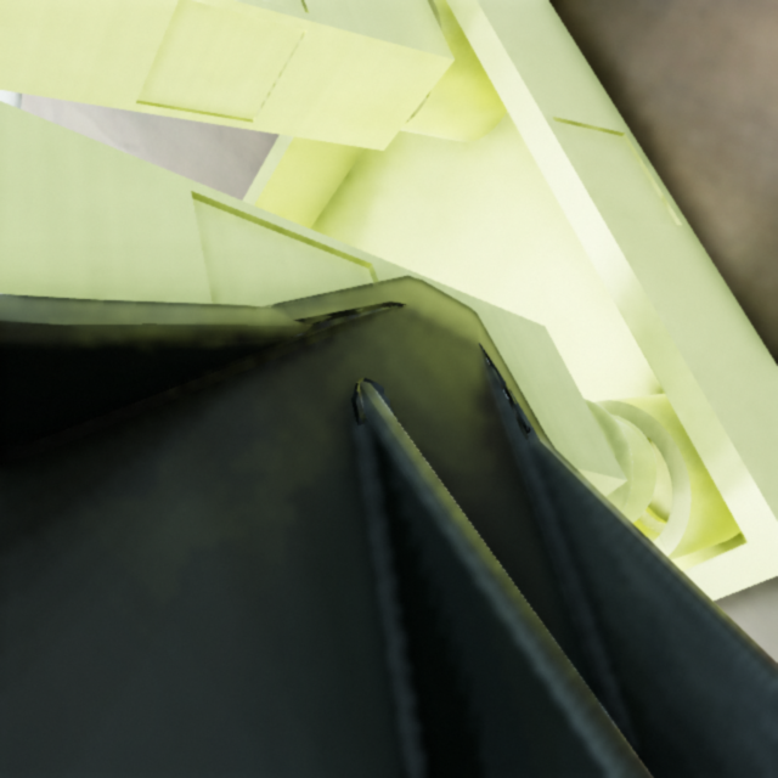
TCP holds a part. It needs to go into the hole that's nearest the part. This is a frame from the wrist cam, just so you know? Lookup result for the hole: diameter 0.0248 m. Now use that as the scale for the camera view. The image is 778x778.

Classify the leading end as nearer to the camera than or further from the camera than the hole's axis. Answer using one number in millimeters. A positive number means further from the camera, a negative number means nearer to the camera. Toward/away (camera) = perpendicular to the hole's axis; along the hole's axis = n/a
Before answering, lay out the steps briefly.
Leading end at [608, 475], hole at [612, 485]
Gap along the axis ≈ 5.4 mm
Pushed straight in, it lands at [626, 471]
Its miss has a component of 16.9 px nearer to the camera
Scale that way ≈ 4.47 px/mm
Offset = 16.9 / 4.47 = 3.8 mm
=> -3.8
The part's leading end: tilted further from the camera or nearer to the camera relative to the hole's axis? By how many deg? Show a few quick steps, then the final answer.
Leading end at [608, 475]
10 mm back along its center line: [574, 467]
If it were straight, that would be at [572, 483]
The difference has a component of 4.3 px nearer to the camera
At about 4.58 px/mm, that's 4.3 / 4.58 = 0.9 mm
Its rear end leans asin(0.9 / 10) = 5° that way, so its leading end points further from the camera
=> 5° further
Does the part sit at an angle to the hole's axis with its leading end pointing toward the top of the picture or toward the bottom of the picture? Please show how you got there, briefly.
Leading end at [608, 475]
10 mm back along its center line: [574, 467]
If it were straight, that would be at [572, 483]
The difference has a component of 15.1 px toward the top of the picture
At about 5.91 px/mm, that's 15.1 / 5.91 = 2.6 mm
Its rear end leans asin(2.6 / 10) = 15° that way, so its leading end points toward the bottom of the picture
=> down
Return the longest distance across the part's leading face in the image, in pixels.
116
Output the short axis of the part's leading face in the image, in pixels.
97
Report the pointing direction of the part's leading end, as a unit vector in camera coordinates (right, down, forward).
[0.76, 0.21, 0.62]
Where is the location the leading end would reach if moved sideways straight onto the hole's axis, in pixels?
[594, 489]
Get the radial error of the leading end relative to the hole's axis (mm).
4.3
